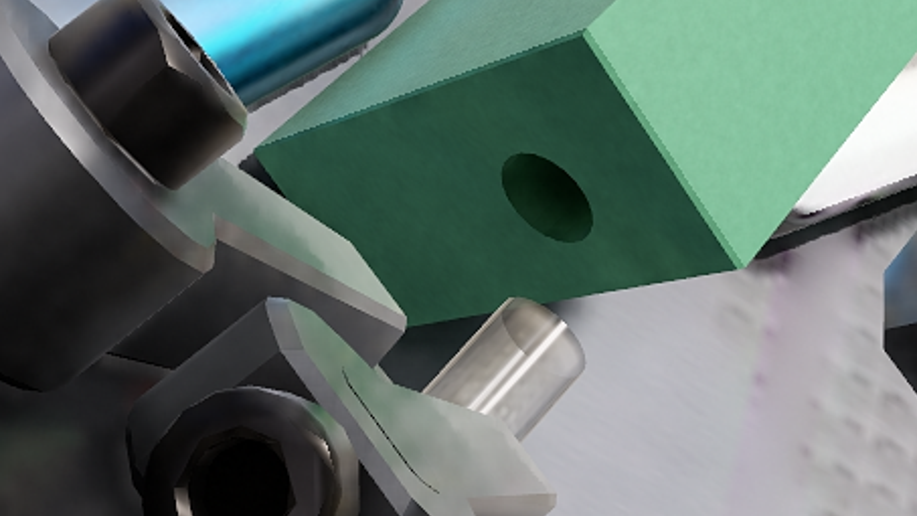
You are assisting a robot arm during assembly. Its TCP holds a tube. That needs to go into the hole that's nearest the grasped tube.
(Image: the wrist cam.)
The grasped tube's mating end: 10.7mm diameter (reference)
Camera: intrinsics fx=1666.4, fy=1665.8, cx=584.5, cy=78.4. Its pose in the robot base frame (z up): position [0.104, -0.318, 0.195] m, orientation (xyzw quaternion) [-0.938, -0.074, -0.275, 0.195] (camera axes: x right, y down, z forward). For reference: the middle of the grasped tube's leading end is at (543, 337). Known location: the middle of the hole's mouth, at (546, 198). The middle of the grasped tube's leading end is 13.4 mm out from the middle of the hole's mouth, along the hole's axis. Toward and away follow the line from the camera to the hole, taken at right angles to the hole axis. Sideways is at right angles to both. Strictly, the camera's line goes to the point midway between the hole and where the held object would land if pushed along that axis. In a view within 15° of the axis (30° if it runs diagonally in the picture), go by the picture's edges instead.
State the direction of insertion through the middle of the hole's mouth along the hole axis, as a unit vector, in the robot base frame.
[0.63, 0.77, 0.00]
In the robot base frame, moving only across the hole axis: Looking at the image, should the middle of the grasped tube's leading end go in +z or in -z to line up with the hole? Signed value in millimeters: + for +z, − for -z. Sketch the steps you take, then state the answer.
Move right ≈ -9.6 mm, along [0.75, -0.62, 0.23]
Move away from the camera ≈ 0.6 mm, along [0.18, -0.14, -0.97]
z: -9.6 × 0.23 + 0.6 × -0.97 = -2.8 mm
Answer: -2.8
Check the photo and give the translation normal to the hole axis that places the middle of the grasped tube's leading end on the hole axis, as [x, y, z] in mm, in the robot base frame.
[-7.1, 5.8, -2.7]
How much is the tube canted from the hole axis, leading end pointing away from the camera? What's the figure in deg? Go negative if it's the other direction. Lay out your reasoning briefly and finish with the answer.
Leading end at (543, 337)
10 mm back along its center line: (483, 404)
If it were straight, that would be at (485, 403)
The difference has a component of 2.5 px away from the camera
At about 4.89 px/mm, that's 2.5 / 4.89 = 0.5 mm
Its tail end leans asin(0.5 / 10) = 3° that way, so its leading end points toward the camera
Answer: -3
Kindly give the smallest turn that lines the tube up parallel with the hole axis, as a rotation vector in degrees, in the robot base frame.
[-2, 2, 0]
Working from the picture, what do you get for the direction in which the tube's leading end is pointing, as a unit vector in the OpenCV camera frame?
[0.58, -0.57, 0.58]
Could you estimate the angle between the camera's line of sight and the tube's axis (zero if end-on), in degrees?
62
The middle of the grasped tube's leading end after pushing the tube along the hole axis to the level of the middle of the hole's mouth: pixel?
(614, 257)
